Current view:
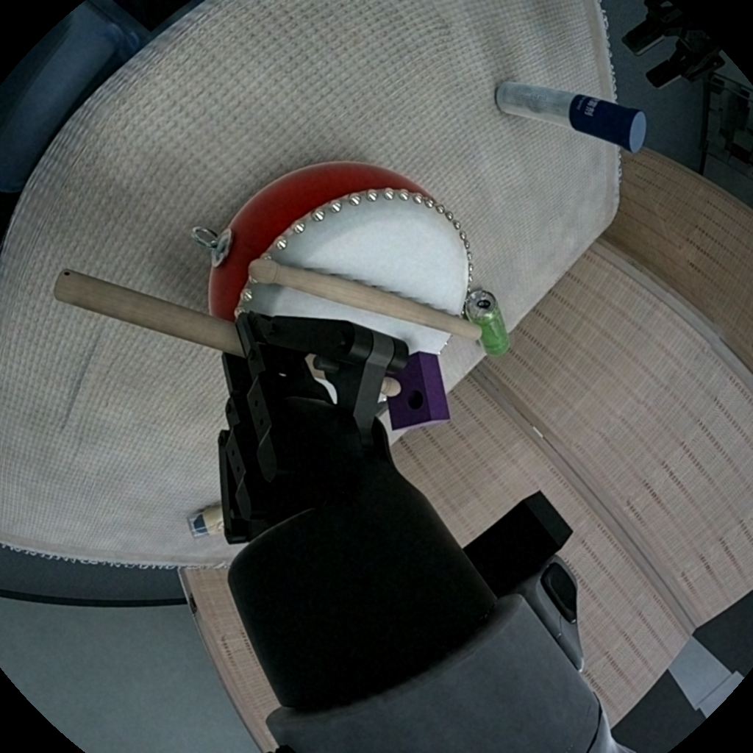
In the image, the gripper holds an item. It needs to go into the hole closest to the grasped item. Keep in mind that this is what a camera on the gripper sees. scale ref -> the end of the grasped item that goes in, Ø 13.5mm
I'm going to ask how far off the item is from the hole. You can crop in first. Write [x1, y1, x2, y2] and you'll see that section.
[360, 350, 460, 450]
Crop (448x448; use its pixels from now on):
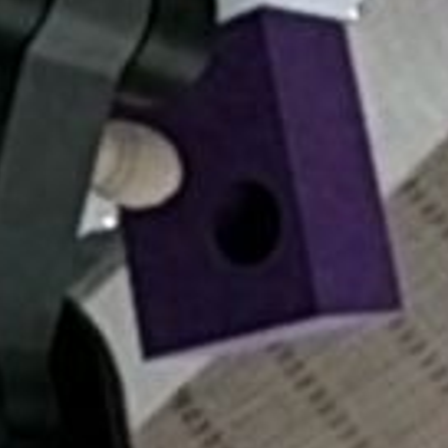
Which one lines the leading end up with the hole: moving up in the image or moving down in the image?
down
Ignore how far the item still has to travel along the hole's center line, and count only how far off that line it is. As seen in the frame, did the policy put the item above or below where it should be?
Above
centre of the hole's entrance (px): (245, 222)
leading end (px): (170, 177)
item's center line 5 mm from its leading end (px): (149, 171)
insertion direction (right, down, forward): [0.72, 0.06, 0.69]
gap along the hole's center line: 19 mm
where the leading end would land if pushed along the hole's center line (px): (241, 180)
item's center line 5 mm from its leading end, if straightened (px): (150, 176)
